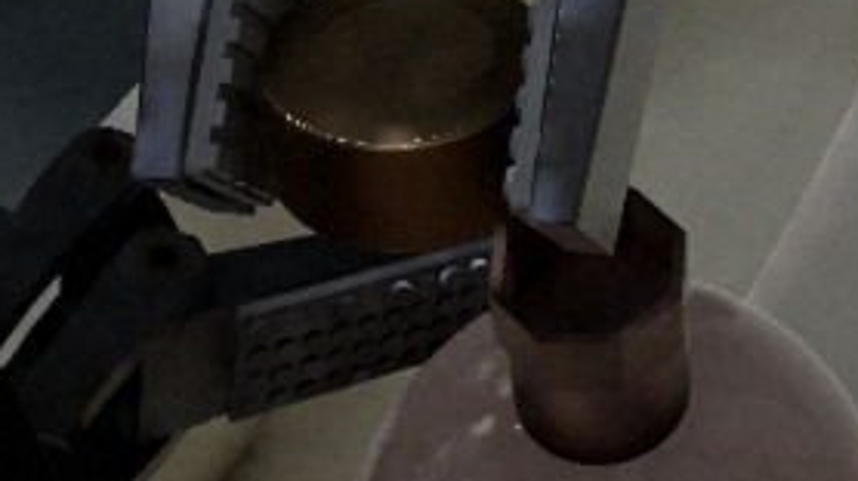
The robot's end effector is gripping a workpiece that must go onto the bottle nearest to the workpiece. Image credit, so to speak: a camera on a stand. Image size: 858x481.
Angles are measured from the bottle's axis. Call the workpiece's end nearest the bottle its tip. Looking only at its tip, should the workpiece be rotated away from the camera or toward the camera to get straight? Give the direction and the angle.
Away from the camera, 10°
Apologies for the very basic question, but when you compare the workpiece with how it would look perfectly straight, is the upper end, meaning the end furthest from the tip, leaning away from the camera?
Yes
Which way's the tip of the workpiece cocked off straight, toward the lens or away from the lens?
Toward
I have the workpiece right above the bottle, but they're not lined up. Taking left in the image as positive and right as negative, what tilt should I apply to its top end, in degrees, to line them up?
3°
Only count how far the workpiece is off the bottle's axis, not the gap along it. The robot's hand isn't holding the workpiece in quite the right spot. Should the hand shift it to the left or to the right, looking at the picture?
It should shift it to the right.
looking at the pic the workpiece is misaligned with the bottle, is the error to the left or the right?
to the left
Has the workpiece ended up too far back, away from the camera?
No
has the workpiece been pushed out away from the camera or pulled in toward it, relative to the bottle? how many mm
pulled in toward the camera, 1.8 mm
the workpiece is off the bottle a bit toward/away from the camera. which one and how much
toward, 1.8 mm
